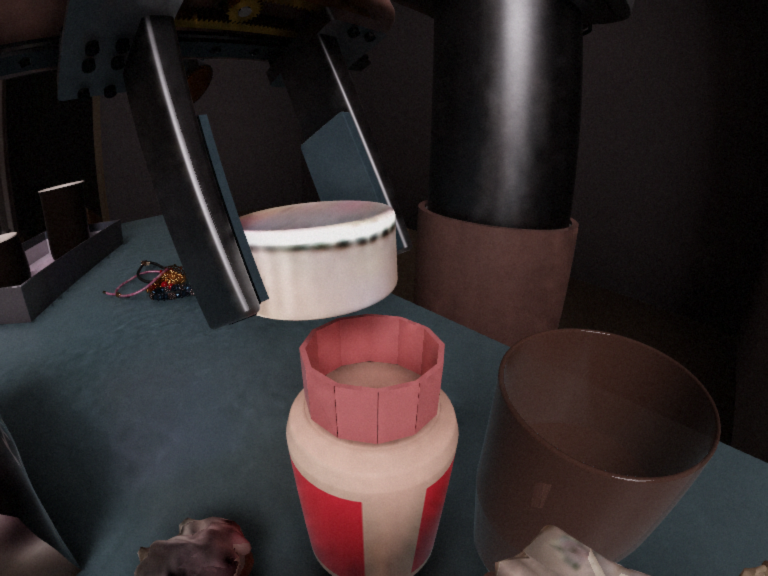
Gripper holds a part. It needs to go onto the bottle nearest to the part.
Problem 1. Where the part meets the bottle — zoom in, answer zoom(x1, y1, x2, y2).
zoom(100, 120, 500, 520)
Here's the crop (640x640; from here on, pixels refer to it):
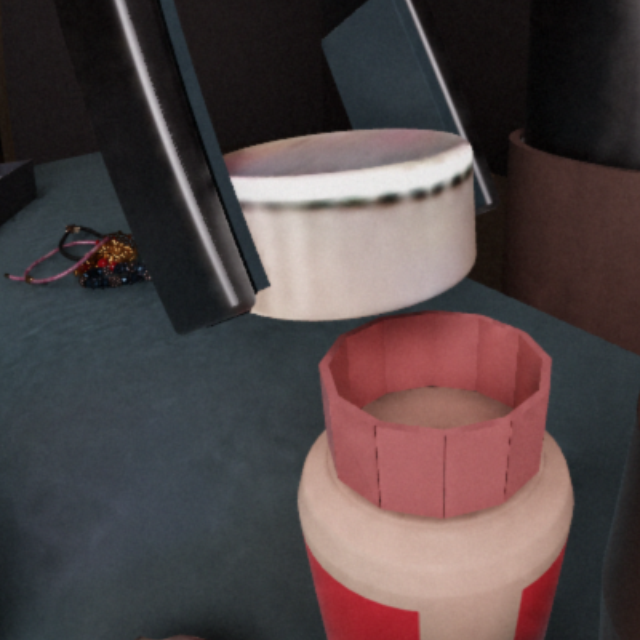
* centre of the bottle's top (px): x=436, y=362
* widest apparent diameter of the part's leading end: 259 px
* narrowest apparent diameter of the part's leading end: 92 px
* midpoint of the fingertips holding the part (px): x=349, y=259
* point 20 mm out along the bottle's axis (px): x=437, y=236
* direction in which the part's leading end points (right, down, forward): [0.05, 0.93, 0.36]
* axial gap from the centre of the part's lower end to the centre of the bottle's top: 11.2 mm
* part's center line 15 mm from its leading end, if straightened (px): x=342, y=174
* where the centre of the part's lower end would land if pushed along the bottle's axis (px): x=350, y=329
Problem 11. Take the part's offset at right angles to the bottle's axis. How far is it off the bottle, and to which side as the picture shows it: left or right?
13.4 mm to the left
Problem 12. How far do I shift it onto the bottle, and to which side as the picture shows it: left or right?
13.4 mm to the right
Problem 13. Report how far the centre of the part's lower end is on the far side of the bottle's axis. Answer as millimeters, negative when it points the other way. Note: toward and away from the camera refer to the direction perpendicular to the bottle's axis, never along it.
11.2
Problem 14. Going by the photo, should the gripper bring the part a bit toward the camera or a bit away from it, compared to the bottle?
A bit toward the camera, 11.2 mm.
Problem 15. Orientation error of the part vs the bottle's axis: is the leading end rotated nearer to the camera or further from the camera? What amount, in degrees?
nearer, 2 deg
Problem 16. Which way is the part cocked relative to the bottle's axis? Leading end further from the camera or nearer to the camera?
nearer
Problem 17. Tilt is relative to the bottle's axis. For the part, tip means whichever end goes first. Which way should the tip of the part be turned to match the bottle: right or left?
Left
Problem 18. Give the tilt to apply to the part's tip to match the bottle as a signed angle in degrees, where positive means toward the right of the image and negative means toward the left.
-4°
